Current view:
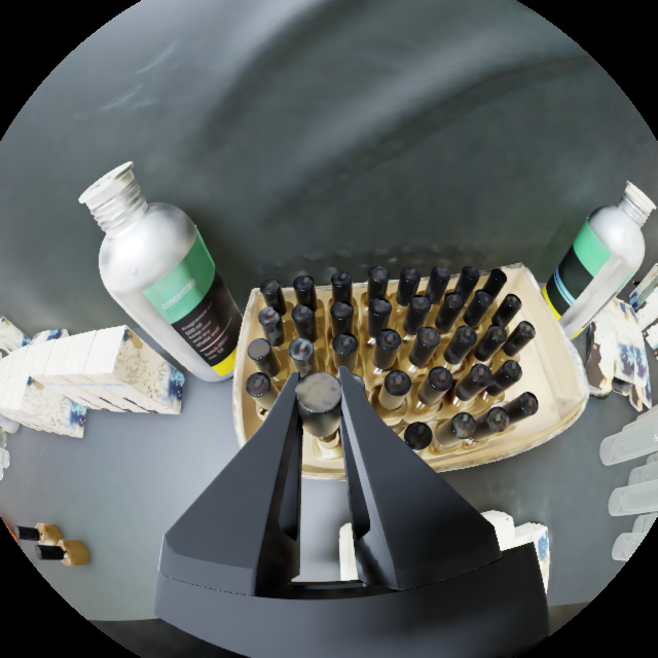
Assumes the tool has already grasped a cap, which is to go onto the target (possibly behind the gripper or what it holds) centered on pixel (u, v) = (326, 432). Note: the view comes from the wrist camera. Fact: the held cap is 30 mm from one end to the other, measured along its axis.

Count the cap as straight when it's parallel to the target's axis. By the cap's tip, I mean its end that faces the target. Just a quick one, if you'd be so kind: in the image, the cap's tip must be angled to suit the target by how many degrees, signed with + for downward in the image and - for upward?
-6°

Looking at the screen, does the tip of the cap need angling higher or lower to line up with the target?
Higher

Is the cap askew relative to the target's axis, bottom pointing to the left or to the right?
left

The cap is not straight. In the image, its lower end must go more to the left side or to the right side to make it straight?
right
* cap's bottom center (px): (321, 420)
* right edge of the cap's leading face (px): (339, 420)
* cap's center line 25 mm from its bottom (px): (319, 396)
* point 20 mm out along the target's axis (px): (323, 424)
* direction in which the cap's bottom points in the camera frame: [0.00, 0.62, 0.78]
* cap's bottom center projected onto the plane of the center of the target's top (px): (326, 432)
